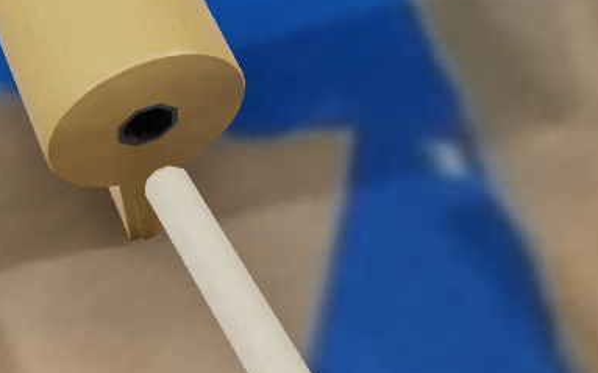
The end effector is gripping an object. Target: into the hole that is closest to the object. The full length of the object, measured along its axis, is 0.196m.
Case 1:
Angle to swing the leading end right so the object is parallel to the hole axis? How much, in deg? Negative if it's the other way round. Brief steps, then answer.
Leading end at [161, 176]
30 mm back along its center line: [267, 354]
If it were straight, that would be at [247, 365]
The difference has a component of 22.9 px right
At about 7.85 px/mm, that's 22.9 / 7.85 = 2.9 mm
Its tail end leans asin(2.9 / 30) = 6° that way, so its leading end points left
Final answer: 6
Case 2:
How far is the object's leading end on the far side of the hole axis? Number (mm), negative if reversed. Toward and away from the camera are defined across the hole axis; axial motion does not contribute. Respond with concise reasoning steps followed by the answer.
Leading end at [161, 176], hole at [147, 125]
Gap along the axis ≈ 9.6 mm
Pushed straight in, it lands at [137, 124]
Its miss has a component of 5.5 px closer to the camera
Scale that way ≈ 3.54 px/mm
Offset = 5.5 / 3.54 = 1.6 mm
Final answer: -1.6
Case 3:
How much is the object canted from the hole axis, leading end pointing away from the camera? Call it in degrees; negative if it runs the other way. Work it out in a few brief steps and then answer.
Leading end at [161, 176]
30 mm back along its center line: [267, 354]
If it were straight, that would be at [247, 365]
The difference has a component of 1.2 px closer to the camera
At about 2.22 px/mm, that's 1.2 / 2.22 = 0.5 mm
Its tail end leans asin(0.5 / 30) = 1° that way, so its leading end points farther from the camera
Final answer: 1
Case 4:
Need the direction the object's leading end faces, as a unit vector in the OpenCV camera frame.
[-0.44, -0.77, 0.47]
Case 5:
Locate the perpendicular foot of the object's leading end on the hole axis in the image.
[171, 177]
